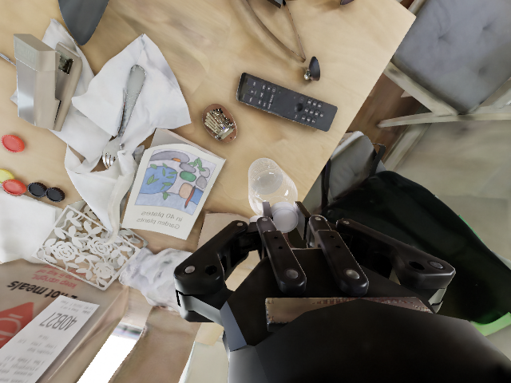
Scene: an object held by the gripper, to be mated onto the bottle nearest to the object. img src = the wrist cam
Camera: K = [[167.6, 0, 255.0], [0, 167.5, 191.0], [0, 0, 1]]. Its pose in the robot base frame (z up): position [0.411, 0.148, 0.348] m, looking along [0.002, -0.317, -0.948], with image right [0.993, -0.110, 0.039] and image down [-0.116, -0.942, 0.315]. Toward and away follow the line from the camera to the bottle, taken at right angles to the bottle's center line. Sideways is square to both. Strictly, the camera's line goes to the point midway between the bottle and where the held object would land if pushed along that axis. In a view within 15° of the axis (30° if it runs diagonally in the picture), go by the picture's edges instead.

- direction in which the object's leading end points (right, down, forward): [-0.02, -0.31, 0.95]
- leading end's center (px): (281, 214)
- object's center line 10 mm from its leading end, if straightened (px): (283, 219)
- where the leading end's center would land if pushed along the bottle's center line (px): (279, 208)
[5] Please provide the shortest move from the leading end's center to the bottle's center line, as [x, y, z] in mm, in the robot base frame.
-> [-1.9, 1.1, 0.0]
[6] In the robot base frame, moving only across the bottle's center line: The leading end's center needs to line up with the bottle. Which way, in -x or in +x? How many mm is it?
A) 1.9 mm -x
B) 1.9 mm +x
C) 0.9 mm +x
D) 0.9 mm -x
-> A
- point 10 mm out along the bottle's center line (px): (279, 212)
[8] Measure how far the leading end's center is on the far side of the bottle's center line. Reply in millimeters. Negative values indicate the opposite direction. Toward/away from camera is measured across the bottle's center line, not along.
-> 1.6
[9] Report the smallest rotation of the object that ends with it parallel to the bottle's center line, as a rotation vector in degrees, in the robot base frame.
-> [1, 1, 0]
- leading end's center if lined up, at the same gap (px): (279, 214)
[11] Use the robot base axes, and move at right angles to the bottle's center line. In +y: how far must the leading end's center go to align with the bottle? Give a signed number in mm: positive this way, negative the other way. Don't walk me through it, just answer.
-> 1.1
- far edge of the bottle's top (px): (281, 218)
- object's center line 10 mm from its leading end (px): (283, 219)
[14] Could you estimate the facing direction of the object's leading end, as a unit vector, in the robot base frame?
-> [0.02, -0.01, -1.00]
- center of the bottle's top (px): (277, 208)
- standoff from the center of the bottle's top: 14.2 mm
